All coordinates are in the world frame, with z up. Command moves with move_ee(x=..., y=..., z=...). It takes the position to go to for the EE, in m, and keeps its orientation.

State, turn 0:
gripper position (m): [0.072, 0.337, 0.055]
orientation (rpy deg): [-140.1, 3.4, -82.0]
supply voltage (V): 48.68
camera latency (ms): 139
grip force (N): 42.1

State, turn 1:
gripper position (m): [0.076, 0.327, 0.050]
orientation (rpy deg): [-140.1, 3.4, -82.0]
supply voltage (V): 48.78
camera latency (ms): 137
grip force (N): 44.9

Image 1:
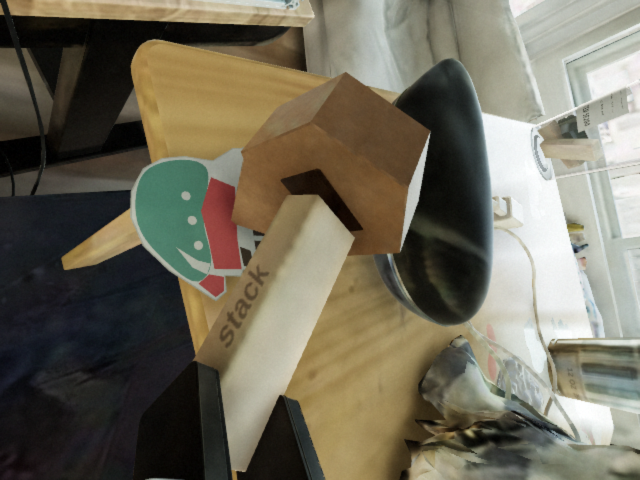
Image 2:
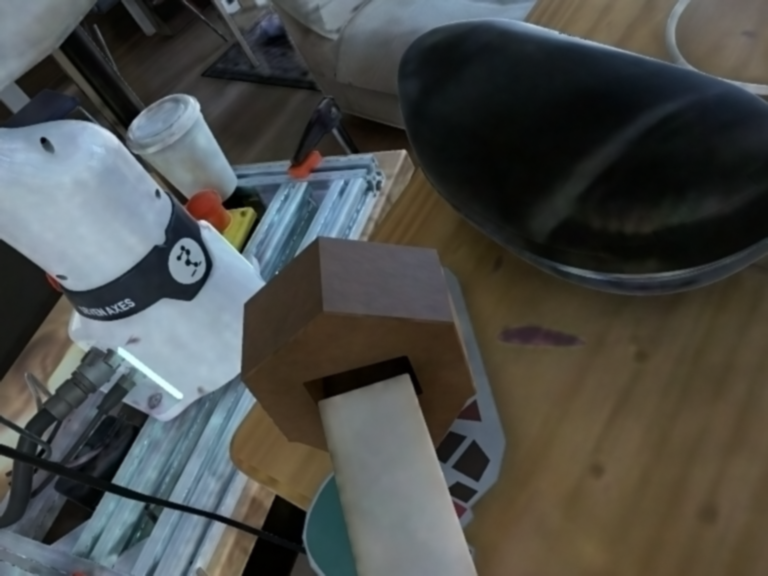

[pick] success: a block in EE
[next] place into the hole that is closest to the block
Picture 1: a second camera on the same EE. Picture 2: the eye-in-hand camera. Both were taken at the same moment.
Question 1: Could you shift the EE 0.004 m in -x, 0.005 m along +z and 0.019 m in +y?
move_ee(x=0.072, y=0.346, z=0.055)
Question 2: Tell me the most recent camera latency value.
137 ms
